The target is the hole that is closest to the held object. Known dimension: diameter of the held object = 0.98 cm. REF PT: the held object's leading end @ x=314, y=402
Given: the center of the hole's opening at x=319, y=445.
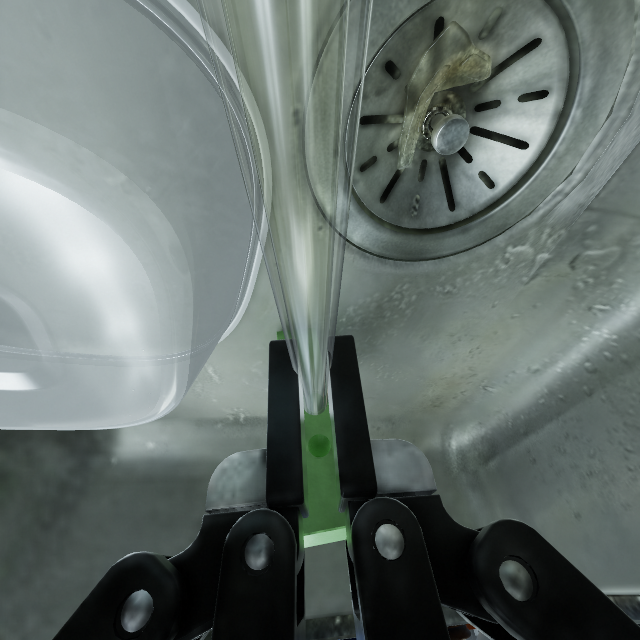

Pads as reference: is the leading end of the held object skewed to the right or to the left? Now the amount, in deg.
0°
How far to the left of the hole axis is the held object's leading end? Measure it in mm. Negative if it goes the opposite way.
3.1
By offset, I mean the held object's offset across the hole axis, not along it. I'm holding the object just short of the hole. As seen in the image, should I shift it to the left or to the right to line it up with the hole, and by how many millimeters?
To the right, 3.1 mm
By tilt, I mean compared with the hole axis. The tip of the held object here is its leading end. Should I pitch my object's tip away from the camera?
No.
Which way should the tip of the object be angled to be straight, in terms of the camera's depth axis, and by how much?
Toward the camera, 15°
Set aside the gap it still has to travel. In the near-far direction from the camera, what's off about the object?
It's too far from the camera.
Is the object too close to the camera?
No.
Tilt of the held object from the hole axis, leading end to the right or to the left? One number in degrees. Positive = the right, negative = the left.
1
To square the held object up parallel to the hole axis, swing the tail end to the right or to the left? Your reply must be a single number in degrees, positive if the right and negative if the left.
1
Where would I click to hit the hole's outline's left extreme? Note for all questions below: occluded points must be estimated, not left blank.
x=308, y=444
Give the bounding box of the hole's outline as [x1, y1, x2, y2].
[308, 434, 330, 457]
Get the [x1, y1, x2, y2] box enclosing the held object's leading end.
[302, 389, 327, 415]
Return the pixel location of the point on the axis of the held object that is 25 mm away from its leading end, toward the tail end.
x=313, y=387
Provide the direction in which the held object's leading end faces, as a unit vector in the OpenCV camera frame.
[0.00, 0.43, 0.90]
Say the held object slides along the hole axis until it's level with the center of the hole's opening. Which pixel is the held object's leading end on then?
x=313, y=435
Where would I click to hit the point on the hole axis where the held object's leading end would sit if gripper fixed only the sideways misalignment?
x=322, y=414
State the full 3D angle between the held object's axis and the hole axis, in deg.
15
